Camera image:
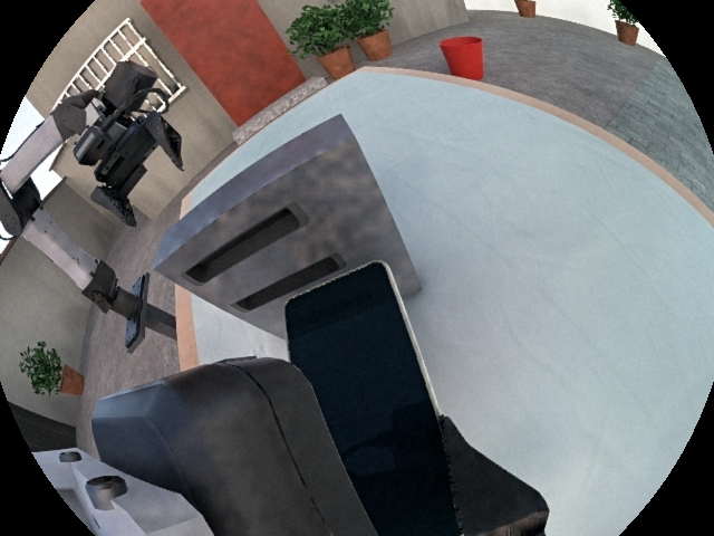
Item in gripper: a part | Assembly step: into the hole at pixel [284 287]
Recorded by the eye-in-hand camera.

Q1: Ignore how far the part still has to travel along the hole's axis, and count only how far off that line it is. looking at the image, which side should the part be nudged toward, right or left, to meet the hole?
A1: left

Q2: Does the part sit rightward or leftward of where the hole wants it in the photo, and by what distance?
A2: Rightward, 33.8 mm

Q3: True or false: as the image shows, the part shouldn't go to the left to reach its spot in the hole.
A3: False

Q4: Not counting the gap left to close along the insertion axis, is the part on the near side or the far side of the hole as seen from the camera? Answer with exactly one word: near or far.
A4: near

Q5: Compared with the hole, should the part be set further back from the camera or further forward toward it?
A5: Further back
